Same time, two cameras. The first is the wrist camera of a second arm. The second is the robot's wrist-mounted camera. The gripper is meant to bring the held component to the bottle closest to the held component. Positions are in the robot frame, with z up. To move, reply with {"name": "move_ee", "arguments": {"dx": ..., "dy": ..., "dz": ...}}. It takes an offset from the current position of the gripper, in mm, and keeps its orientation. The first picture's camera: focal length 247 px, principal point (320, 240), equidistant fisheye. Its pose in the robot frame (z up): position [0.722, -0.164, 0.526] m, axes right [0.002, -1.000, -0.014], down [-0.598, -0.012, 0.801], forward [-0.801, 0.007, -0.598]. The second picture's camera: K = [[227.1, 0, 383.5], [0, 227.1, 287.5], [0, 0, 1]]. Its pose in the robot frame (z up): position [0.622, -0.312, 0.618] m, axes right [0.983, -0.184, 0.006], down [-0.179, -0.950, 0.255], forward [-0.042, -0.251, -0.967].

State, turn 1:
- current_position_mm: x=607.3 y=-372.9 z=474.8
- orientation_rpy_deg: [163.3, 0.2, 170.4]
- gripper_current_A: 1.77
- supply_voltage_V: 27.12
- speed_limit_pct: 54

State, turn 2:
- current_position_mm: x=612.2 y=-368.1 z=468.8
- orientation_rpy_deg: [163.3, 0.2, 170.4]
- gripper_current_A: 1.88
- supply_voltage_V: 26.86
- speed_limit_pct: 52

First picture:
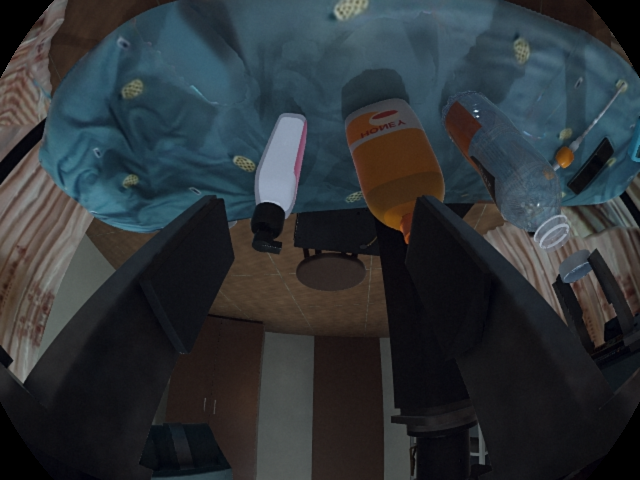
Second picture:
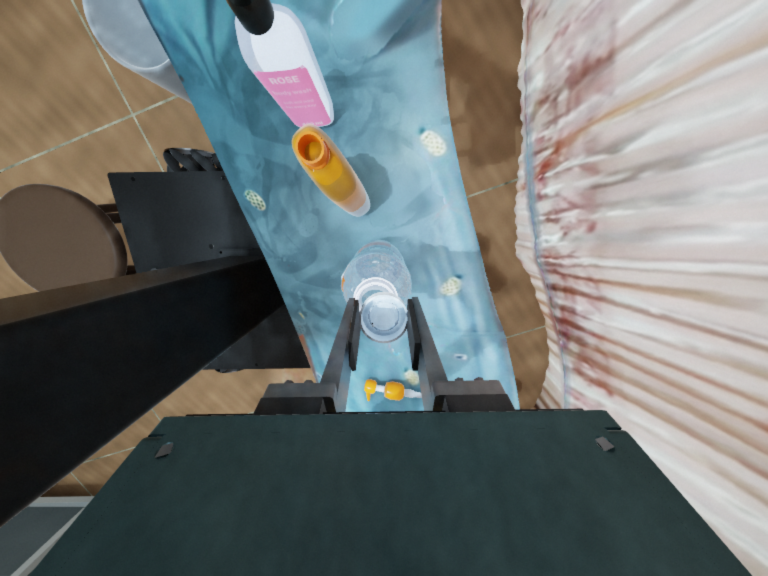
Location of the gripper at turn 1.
x=607.3 y=-372.9 z=474.8
